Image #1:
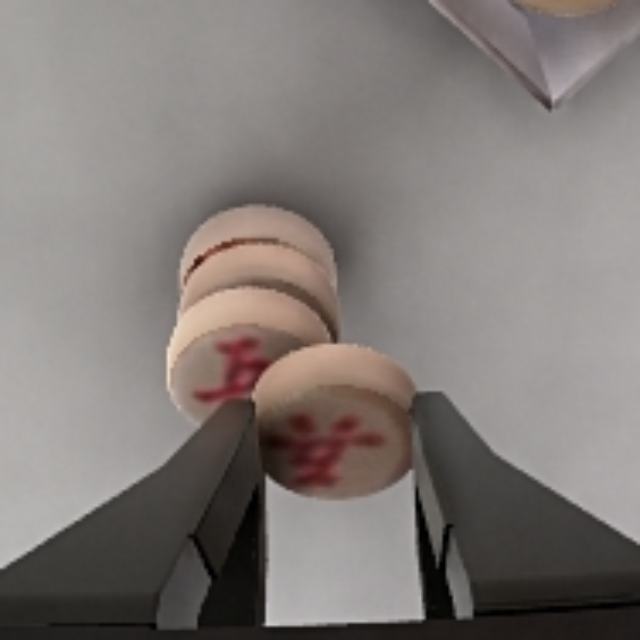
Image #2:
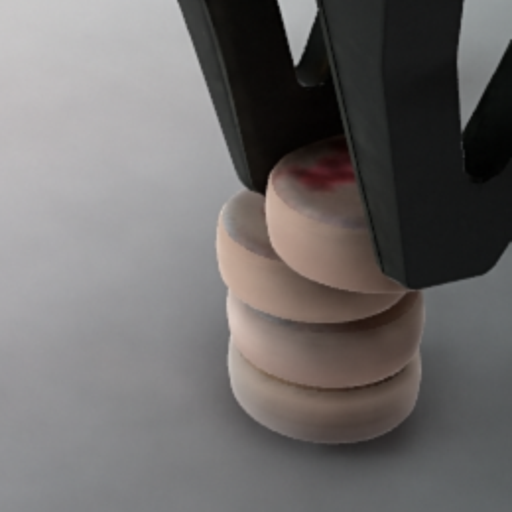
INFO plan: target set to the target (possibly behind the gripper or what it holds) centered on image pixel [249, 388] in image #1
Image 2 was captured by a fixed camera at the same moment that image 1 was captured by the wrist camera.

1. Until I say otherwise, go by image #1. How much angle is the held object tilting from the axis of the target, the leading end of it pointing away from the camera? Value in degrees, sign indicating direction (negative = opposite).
-1
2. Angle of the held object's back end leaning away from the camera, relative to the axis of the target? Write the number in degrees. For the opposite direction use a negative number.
1
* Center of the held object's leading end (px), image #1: (336, 401)
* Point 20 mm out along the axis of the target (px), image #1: (243, 483)
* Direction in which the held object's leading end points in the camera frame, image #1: [-0.08, -0.66, 0.75]
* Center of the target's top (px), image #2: (315, 213)
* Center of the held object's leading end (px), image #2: (373, 243)
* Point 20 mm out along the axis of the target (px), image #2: (316, 83)
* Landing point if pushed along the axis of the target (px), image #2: (373, 260)
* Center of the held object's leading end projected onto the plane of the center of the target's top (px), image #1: (335, 389)
